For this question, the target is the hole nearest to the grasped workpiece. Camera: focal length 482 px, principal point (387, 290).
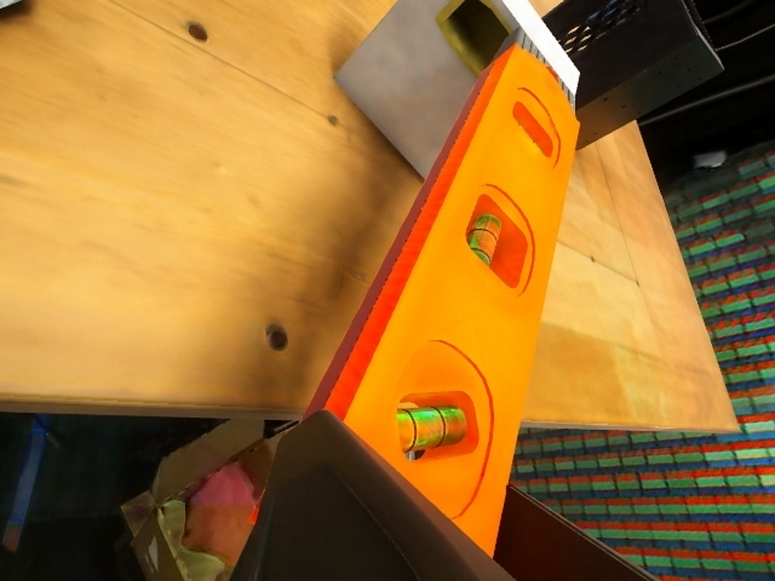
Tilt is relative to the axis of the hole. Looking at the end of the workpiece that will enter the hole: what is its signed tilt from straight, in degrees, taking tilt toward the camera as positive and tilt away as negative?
4°
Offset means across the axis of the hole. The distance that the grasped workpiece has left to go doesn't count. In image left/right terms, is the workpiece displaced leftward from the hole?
No
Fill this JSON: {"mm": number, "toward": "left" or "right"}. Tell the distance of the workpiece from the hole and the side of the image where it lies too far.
{"mm": 24.5, "toward": "right"}
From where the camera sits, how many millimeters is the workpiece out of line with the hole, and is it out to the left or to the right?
24.5 mm, to the right
